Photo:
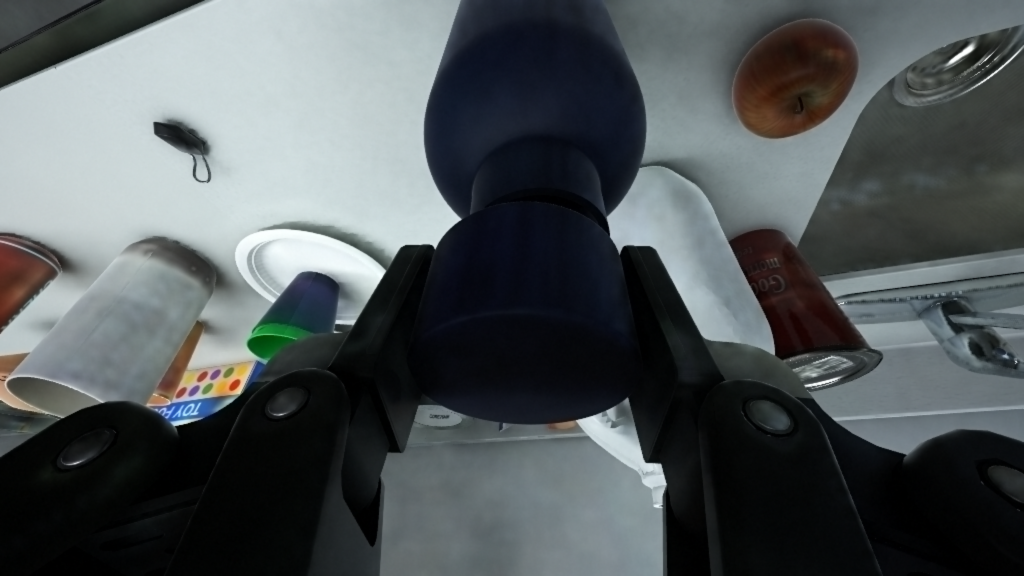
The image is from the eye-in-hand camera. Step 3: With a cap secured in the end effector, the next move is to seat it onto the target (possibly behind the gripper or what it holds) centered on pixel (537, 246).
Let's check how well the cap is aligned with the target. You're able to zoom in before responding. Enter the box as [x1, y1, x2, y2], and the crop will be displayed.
[260, 100, 620, 460]
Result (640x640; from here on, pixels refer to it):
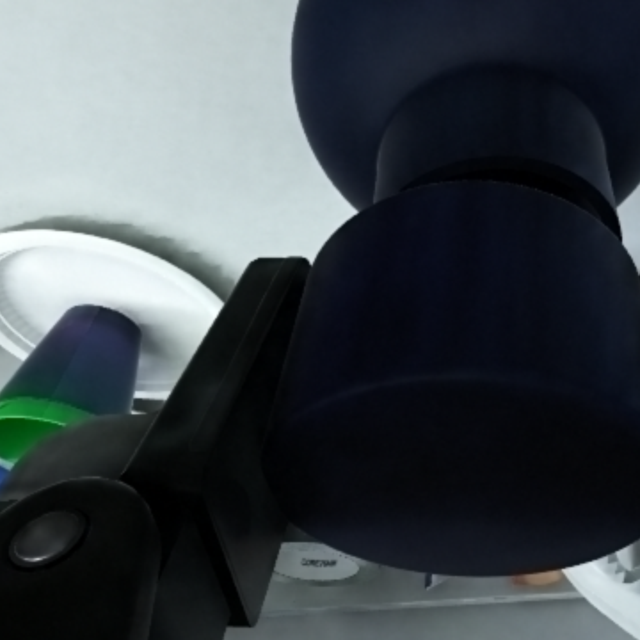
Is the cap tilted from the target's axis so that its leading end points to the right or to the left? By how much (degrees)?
1° right
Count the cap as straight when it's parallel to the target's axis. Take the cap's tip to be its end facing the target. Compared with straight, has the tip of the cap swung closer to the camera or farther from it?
farther
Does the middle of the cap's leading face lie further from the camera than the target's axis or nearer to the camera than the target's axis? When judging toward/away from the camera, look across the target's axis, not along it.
nearer
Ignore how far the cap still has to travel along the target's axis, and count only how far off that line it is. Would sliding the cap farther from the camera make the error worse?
No
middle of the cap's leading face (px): (471, 314)
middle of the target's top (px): (493, 260)
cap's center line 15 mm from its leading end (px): (469, 411)
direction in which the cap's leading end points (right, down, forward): [0.04, -0.75, 0.66]
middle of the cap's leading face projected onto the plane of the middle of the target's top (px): (471, 244)
